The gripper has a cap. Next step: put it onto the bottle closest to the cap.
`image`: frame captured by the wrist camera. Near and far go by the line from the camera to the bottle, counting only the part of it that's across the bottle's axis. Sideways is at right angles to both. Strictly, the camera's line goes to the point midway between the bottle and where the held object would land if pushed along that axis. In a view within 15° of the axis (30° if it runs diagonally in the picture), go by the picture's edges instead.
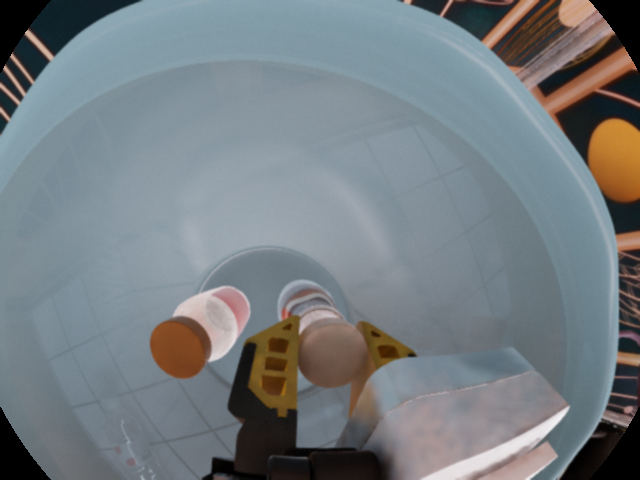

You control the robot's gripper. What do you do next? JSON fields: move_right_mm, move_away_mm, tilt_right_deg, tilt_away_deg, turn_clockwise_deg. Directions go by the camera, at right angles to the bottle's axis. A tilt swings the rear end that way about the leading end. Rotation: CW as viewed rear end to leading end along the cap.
{"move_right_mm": -0.1, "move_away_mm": 0.2, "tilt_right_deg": 2, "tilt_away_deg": 0, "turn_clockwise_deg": 0}
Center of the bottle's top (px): (323, 340)
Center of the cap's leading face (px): (329, 349)
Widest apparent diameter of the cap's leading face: 67 px
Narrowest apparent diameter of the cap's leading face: 60 px
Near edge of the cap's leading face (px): (313, 321)
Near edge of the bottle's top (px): (310, 317)
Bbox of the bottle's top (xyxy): [296, 313, 350, 365]
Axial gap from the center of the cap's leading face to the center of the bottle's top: 1.80 cm
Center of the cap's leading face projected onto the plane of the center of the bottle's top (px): (323, 340)
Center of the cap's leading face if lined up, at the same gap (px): (329, 349)
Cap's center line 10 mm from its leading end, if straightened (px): (333, 355)
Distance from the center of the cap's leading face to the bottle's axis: 0.02 cm
